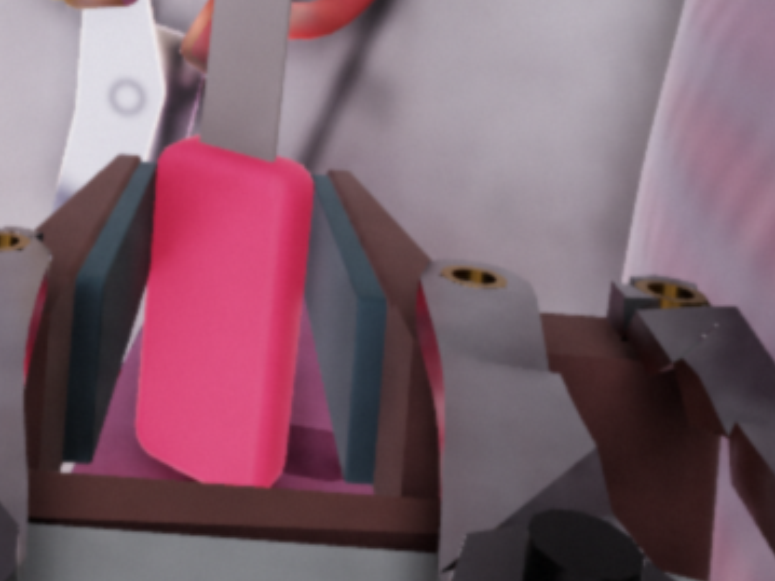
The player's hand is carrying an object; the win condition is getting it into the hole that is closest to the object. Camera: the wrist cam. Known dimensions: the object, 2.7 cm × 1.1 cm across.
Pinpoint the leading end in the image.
(207, 466)

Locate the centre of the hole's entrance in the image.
(268, 444)

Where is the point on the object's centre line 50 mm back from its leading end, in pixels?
(232, 196)

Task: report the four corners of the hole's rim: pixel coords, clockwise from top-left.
(198, 408), (347, 434), (346, 484), (183, 455)

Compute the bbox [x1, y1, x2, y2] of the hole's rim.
[183, 408, 347, 484]

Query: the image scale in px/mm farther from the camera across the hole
3.7

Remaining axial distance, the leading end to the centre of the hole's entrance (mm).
1.1 mm

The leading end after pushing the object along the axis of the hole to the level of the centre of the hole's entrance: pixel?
(206, 471)

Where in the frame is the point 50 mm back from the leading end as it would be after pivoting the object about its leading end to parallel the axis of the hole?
(227, 201)

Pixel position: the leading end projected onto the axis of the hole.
(268, 439)

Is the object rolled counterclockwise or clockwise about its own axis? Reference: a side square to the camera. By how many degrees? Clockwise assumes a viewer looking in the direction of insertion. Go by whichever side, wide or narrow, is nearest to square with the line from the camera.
Clockwise, 29.3°

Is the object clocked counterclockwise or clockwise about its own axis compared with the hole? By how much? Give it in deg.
Clockwise, 22.4°

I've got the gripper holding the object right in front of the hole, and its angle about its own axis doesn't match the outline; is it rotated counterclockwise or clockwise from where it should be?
It's rotated 22.4° clockwise from where it should be.

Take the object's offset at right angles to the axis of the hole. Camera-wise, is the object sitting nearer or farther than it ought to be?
nearer

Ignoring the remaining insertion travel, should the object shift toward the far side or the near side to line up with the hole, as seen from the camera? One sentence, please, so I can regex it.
It should shift toward the far side.

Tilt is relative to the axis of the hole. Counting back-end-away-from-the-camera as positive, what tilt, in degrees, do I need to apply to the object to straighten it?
-2.4 degrees

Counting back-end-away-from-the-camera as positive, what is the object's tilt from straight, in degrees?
2.4 degrees

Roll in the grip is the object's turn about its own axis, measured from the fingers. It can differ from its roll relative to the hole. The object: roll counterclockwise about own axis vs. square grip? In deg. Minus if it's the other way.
-30.4

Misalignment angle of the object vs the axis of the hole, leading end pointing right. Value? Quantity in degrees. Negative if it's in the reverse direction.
-0.7

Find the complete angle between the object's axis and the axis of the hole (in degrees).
2.5°
